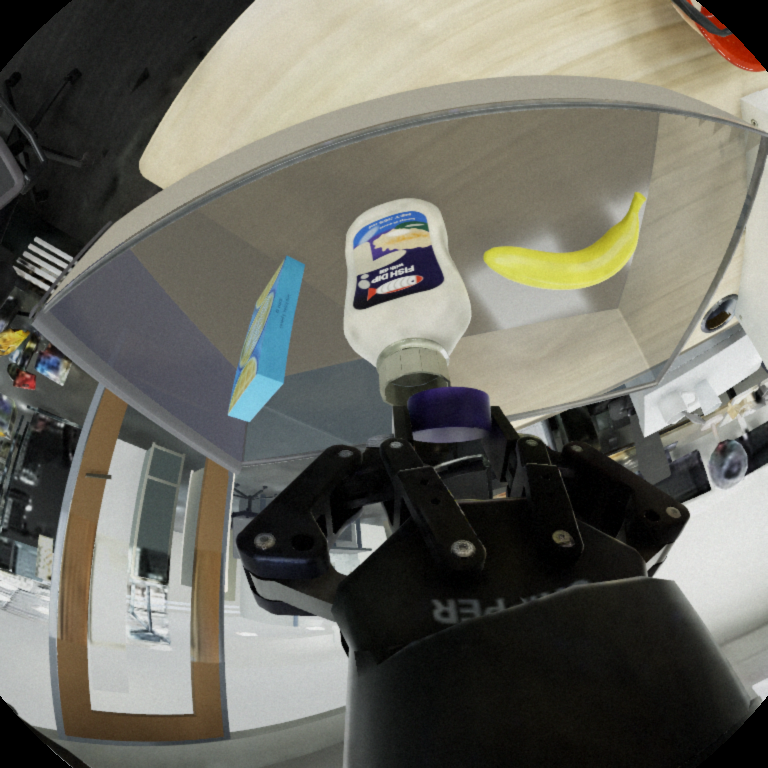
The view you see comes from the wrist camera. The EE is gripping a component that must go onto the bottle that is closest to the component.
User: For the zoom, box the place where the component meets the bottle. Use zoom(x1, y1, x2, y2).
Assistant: zoom(310, 250, 540, 480)
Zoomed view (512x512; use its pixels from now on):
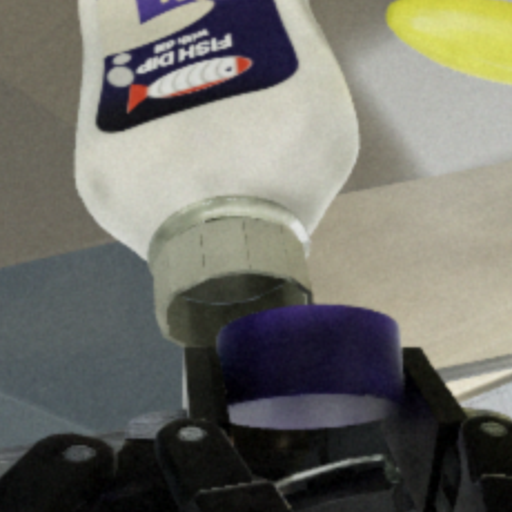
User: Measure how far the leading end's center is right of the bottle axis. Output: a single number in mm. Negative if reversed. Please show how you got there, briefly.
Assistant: Leading end at (306, 333), bottle at (236, 316)
Gap along the axis ≈ 8.7 mm
Pushed straight on, it lands at (300, 300)
Its miss has a component of 66.2 px right
Scale that way ≈ 4.43 px/mm
Offset = 66.2 / 4.43 = 14.9 mm
=> 14.9
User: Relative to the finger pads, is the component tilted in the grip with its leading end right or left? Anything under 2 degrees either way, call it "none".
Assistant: none
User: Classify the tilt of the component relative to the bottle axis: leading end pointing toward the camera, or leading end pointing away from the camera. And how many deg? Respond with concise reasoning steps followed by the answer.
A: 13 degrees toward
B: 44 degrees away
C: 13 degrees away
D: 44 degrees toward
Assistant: If it were straight, the component would be seen about 61° from end-on
It's seen about 74° from end-on
Its back end leans 74 - 61 = 13° away from the camera, so its leading end points toward the camera
=> A
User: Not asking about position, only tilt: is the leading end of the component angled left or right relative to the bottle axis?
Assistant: Right
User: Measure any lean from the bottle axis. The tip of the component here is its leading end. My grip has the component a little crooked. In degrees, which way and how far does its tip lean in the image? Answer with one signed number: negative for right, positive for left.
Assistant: -6°
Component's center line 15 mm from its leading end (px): (309, 401)
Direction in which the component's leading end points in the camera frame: [0.01, -0.94, 0.33]
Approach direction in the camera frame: [-0.06, -0.83, 0.55]
